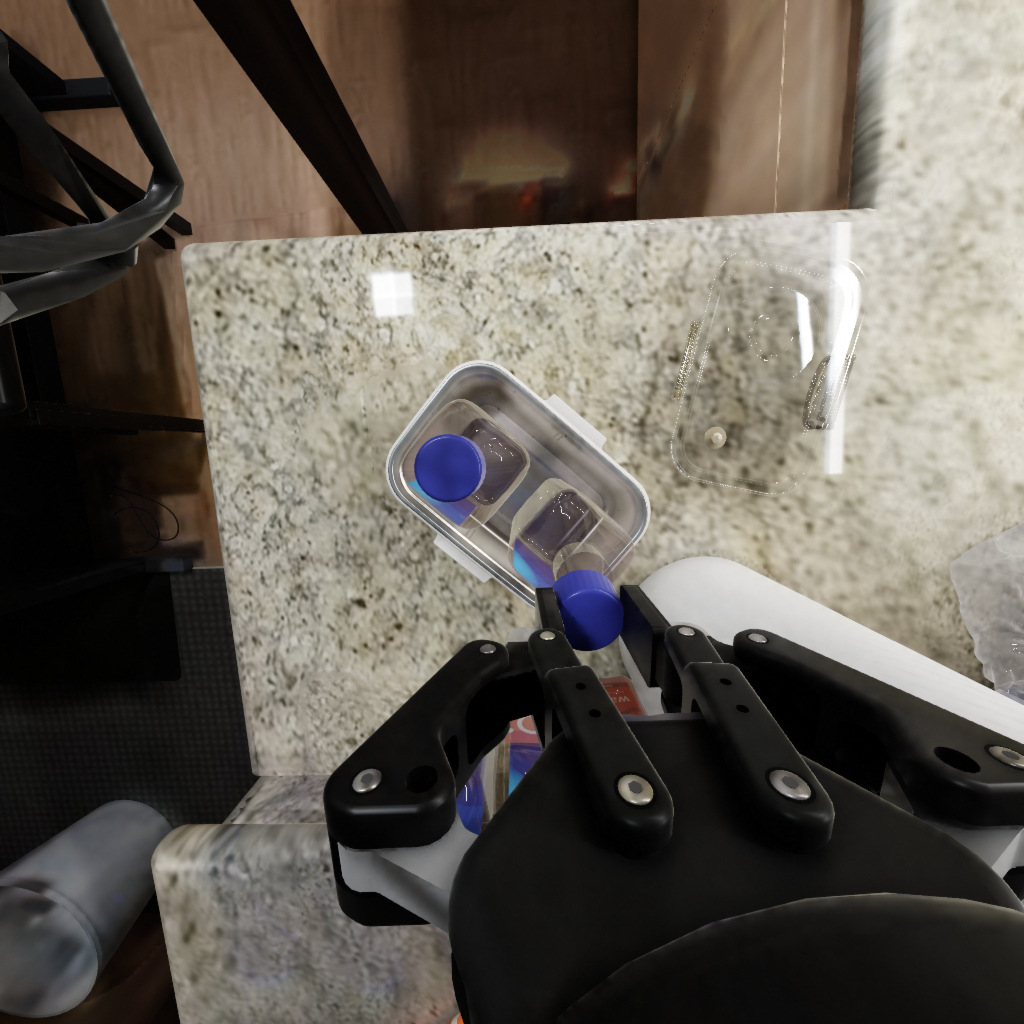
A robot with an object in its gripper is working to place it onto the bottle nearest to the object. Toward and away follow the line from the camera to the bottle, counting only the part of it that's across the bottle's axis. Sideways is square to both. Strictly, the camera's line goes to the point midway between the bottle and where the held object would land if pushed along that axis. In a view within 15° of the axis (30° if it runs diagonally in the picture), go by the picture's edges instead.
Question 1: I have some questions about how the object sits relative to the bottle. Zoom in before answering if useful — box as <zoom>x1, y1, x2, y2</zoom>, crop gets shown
<zoom>510, 520, 680, 690</zoom>
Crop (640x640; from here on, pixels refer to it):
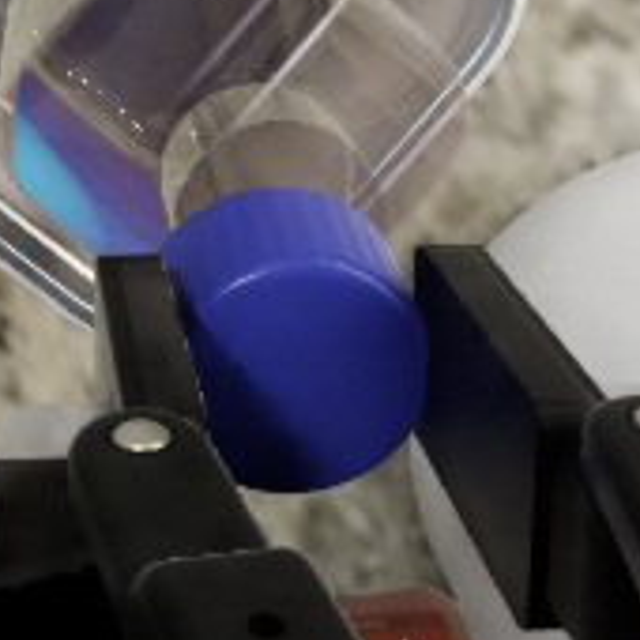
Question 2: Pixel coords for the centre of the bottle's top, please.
[279, 223]
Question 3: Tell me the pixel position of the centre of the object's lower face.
[270, 304]
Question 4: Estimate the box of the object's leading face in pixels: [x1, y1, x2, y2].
[141, 186, 399, 415]
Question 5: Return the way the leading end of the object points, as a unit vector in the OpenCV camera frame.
[-0.02, -0.31, 0.95]
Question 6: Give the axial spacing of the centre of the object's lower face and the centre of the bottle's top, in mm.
4.6
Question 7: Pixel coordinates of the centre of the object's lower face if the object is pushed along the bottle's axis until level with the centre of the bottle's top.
[265, 290]
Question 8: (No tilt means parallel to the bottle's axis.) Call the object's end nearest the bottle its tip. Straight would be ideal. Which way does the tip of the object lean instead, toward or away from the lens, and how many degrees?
Toward the lens, 10°
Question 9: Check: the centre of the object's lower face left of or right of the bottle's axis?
left
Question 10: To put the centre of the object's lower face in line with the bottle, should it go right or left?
right
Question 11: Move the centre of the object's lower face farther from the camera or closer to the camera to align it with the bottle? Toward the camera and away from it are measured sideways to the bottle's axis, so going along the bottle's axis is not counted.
closer
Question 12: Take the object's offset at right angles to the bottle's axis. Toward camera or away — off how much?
7.0 mm away from the camera.
